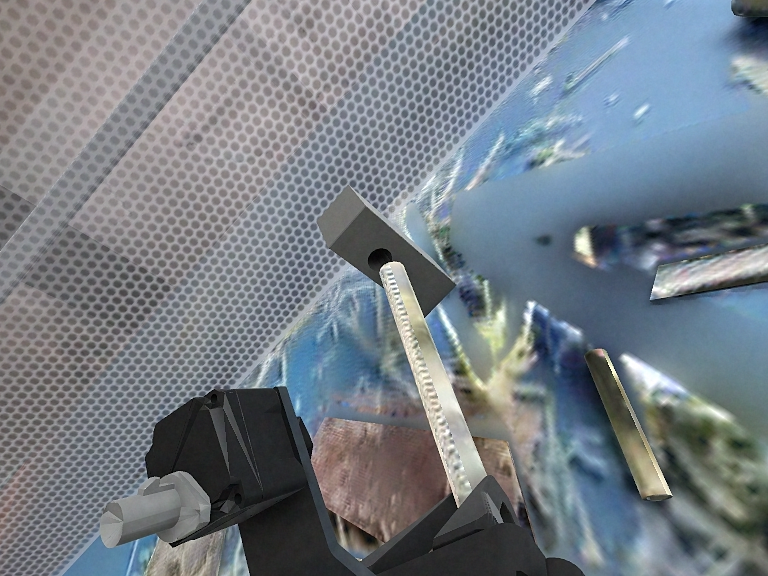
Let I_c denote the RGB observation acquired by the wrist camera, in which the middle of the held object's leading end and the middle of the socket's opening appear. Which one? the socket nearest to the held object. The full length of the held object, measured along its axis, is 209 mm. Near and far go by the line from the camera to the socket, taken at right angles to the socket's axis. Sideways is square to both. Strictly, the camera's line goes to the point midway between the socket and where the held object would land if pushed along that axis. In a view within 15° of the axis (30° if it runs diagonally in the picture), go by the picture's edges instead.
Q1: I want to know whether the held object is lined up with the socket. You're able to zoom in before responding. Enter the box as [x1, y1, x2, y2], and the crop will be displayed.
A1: [320, 200, 470, 350]
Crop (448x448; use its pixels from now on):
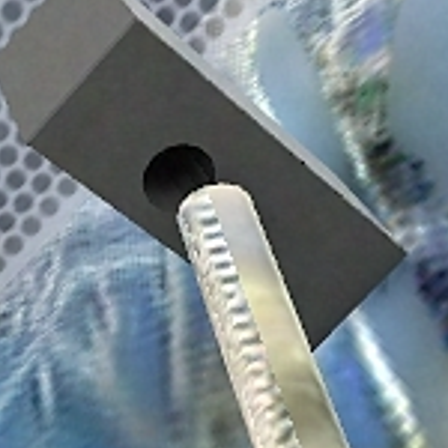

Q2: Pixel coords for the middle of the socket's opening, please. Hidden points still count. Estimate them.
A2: (179, 178)

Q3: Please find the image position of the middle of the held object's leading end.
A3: (214, 210)

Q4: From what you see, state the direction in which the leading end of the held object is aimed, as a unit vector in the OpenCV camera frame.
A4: [-0.24, -0.72, 0.65]

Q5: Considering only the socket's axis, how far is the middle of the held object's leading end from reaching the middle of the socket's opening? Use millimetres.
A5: 23.5 mm

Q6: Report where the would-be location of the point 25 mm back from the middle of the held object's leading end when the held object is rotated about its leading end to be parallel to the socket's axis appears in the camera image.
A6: (250, 262)

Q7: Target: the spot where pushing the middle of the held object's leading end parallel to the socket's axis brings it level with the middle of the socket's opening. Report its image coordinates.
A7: (185, 169)

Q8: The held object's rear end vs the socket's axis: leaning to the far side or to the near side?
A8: far side

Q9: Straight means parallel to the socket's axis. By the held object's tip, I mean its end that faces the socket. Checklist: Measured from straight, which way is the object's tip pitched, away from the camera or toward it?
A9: The tip is pitched 13° toward the camera.

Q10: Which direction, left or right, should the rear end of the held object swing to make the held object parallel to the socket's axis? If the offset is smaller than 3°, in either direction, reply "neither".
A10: right

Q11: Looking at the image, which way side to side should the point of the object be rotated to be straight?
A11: Left

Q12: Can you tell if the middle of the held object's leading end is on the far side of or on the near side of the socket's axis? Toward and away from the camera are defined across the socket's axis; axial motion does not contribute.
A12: near side

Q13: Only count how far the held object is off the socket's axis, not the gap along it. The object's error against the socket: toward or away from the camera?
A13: Toward
